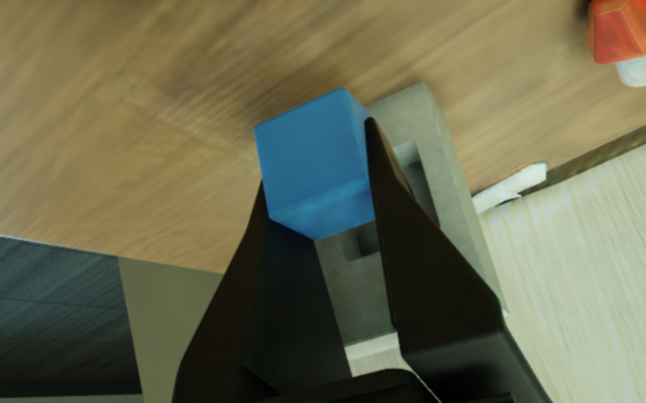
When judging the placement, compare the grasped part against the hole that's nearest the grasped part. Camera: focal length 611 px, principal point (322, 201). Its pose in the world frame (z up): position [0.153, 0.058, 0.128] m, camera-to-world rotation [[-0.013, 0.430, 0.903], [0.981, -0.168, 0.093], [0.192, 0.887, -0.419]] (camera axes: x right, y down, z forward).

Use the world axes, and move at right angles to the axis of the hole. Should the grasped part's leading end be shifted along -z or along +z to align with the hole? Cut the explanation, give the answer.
-z
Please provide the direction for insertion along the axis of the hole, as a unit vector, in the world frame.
[0.88, 0.47, 0.00]
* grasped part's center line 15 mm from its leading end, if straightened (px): (327, 165)
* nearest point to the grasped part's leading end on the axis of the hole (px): (346, 172)
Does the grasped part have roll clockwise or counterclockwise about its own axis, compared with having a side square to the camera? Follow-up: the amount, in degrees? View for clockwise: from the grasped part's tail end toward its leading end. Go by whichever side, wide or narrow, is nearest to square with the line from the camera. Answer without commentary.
35° clockwise
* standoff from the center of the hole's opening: 29.2 mm
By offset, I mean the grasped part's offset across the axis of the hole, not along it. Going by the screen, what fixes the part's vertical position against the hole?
Bring it higher
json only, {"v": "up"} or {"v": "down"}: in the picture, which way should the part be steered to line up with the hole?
{"v": "up"}
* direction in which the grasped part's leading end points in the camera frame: [0.44, 0.28, 0.85]
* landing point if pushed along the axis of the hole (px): (382, 209)
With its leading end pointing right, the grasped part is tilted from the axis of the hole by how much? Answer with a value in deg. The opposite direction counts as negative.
-1
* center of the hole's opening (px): (380, 200)
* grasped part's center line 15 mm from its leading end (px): (327, 166)
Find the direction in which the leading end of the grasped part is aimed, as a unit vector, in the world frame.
[0.89, 0.46, -0.02]
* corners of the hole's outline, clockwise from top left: (326, 174), (414, 138), (441, 229), (346, 263)
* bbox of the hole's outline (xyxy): [326, 138, 441, 263]
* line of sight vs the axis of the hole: 28°
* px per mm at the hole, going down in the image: 2.6
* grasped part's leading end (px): (348, 182)
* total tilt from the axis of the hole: 1°
